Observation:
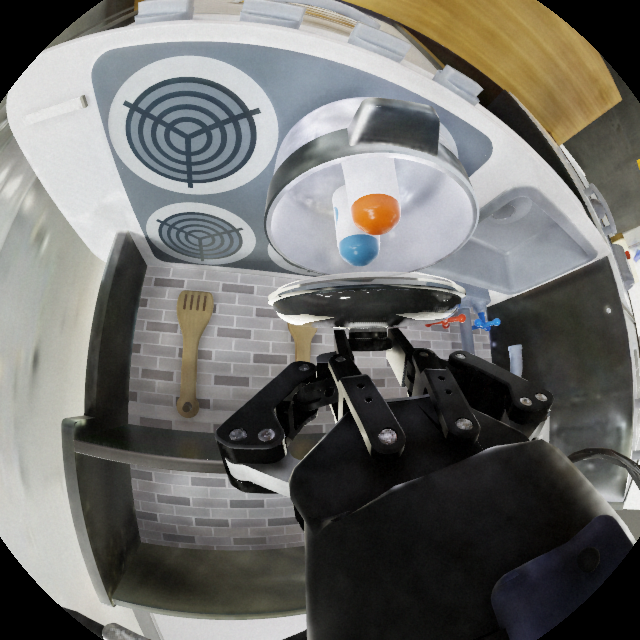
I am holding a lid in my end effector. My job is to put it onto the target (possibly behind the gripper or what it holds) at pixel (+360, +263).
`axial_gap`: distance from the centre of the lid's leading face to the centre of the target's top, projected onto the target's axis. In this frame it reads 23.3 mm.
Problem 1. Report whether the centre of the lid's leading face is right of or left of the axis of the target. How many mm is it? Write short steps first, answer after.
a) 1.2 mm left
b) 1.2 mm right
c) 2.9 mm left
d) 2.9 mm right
Leading end at (366, 294), target at (360, 263)
Gap along the axis ≈ 23.3 mm
Pushed straight on, it lands at (364, 261)
Its miss has a component of 4.3 px right
Scale that way ≈ 1.5 px/mm
Offset = 4.3 / 1.5 = 2.9 mm
Final answer: d
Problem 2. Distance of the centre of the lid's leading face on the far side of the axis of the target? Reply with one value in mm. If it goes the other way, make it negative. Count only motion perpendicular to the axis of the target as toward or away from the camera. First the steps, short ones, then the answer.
Leading end at (366, 294), target at (360, 263)
Gap along the axis ≈ 23.3 mm
Pushed straight on, it lands at (364, 261)
Its miss has a component of 1.3 px closer to the camera
Scale that way ≈ 0.69 px/mm
Offset = 1.3 / 0.69 = 1.9 mm
Final answer: -1.9
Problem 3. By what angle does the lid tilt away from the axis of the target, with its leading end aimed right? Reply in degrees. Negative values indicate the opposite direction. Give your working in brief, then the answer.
Leading end at (366, 294)
30 mm back along its center line: (368, 342)
If it were straight, that would be at (369, 341)
The difference has a component of 1.3 px left
At about 1.64 px/mm, that's 1.3 / 1.64 = 0.8 mm
Its tail end leans asin(0.8 / 30) = 2° that way, so its leading end points right
Final answer: 2
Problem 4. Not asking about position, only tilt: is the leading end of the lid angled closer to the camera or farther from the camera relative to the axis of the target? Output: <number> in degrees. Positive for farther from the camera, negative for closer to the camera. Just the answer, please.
-11
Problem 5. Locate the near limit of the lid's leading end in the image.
(365, 271)
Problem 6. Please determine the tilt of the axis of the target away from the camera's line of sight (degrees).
63°
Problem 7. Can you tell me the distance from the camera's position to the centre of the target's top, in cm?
17.9 cm
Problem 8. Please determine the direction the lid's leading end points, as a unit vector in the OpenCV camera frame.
[-0.01, -1.00, 0.08]
